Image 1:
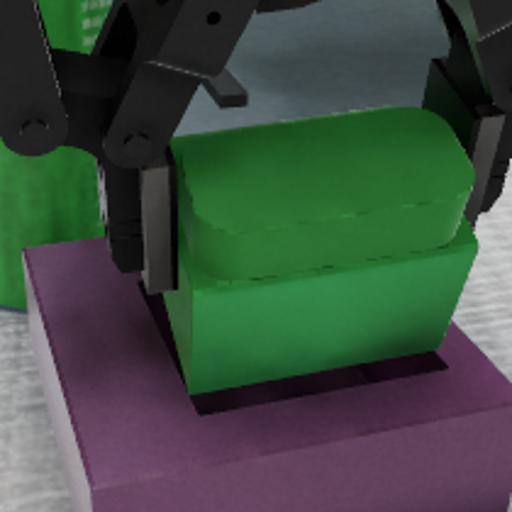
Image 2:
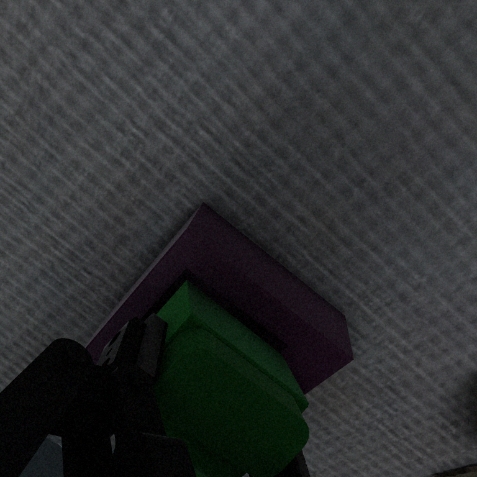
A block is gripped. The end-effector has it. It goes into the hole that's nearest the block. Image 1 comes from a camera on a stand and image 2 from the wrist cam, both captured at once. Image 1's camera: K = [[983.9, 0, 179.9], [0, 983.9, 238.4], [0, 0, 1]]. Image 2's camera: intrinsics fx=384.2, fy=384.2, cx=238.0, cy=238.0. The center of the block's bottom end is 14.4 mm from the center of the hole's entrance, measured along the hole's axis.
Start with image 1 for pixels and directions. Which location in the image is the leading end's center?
(282, 273)

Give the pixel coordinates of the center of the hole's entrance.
(282, 322)

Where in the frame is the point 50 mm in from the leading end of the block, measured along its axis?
(304, 128)

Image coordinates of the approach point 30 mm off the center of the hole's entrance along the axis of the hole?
(287, 218)

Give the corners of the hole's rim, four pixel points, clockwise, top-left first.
(136, 281), (346, 249), (450, 368), (198, 416)

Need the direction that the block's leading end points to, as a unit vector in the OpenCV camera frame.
[-0.01, 0.63, 0.77]

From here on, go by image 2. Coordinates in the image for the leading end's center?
(195, 365)

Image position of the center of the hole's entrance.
(201, 343)

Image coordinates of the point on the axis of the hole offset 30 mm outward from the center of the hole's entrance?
(186, 390)

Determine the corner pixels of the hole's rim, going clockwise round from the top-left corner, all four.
(186, 268), (288, 345), (214, 406), (119, 341)

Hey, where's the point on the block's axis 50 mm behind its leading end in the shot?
(203, 441)

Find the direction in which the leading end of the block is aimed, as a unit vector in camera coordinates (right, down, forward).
[-0.17, -0.20, 0.97]

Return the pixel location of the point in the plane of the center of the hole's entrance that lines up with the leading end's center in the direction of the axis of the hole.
(201, 344)

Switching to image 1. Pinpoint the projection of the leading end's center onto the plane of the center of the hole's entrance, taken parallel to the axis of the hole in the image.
(279, 321)

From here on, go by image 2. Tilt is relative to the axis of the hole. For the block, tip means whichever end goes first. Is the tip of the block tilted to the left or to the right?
The tip is tilted to the left.

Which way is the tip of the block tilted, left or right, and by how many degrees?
Left, 12.2 degrees

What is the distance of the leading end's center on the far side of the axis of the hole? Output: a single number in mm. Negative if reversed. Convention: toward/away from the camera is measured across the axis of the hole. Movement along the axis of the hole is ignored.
+1

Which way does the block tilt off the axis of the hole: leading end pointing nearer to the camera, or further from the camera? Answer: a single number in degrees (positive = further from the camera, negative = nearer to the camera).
+17.9

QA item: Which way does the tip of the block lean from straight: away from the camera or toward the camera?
The tip leans 17.9° away from the camera.

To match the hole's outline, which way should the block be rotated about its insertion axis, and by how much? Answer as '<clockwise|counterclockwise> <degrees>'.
counterclockwise 3.3

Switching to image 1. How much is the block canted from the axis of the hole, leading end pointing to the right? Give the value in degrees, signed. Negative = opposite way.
-3.8
